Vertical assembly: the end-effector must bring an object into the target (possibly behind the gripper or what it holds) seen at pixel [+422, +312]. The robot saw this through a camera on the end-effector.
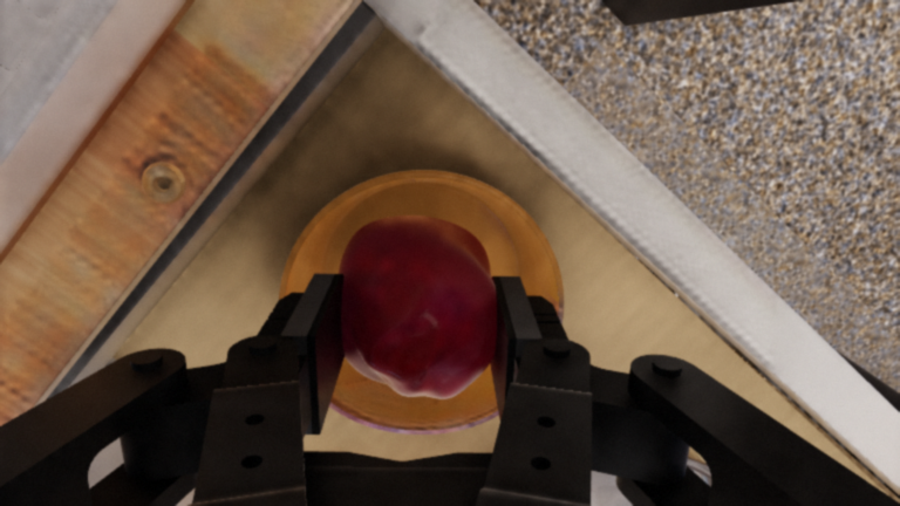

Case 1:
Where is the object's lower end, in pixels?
[413, 281]

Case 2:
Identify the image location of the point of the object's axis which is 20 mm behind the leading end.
[421, 315]

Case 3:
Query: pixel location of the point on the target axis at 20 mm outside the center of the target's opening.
[424, 341]

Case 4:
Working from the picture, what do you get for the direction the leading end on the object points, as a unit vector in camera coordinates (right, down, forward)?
[-0.16, -0.38, 0.91]

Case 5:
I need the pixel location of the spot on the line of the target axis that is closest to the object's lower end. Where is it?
[423, 320]

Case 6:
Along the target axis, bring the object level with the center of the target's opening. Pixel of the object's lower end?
[413, 274]

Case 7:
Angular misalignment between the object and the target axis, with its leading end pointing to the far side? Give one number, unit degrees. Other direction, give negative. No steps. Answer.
-6

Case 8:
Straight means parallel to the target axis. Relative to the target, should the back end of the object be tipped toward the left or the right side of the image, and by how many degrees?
Toward the left side, 5 degrees

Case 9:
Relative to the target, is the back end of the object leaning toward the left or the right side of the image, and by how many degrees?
Toward the right side, 5 degrees

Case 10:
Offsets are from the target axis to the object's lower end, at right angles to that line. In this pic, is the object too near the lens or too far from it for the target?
Too near

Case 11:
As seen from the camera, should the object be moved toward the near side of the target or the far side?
far

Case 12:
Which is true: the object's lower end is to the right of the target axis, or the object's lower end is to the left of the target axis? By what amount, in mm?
2.3 mm left
